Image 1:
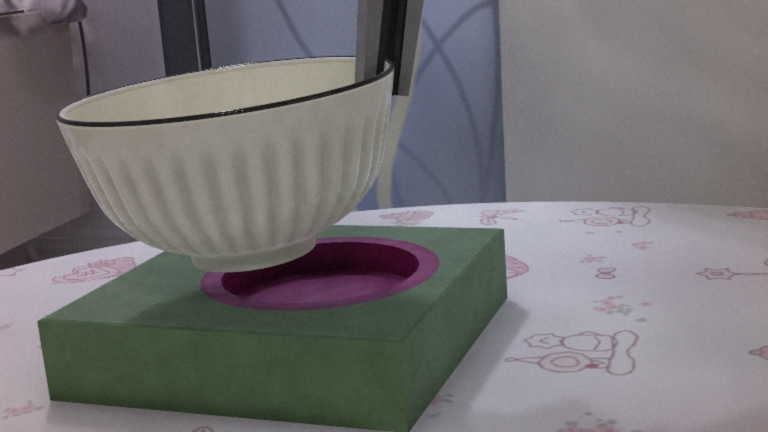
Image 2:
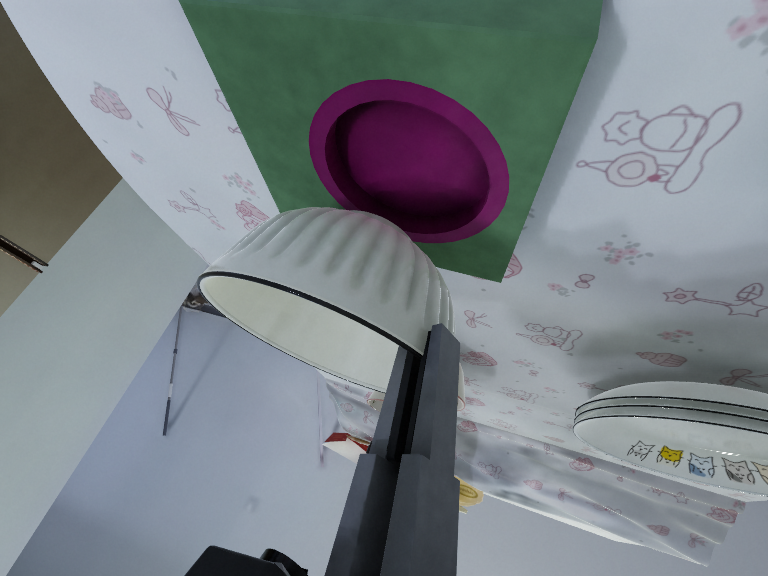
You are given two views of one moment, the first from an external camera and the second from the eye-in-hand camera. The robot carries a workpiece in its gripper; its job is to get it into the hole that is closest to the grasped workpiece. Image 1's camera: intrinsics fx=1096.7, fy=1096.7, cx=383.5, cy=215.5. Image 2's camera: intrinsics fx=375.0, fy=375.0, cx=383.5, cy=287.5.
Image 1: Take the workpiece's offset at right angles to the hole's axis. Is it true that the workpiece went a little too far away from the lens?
No
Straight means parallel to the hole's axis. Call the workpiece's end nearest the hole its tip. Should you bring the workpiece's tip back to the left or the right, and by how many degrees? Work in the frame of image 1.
The left, 3°
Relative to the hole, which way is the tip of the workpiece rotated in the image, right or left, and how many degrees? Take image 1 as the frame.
Right, 3 degrees
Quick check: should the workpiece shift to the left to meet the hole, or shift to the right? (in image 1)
It should shift to the right.
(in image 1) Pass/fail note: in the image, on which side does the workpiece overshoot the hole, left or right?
Left
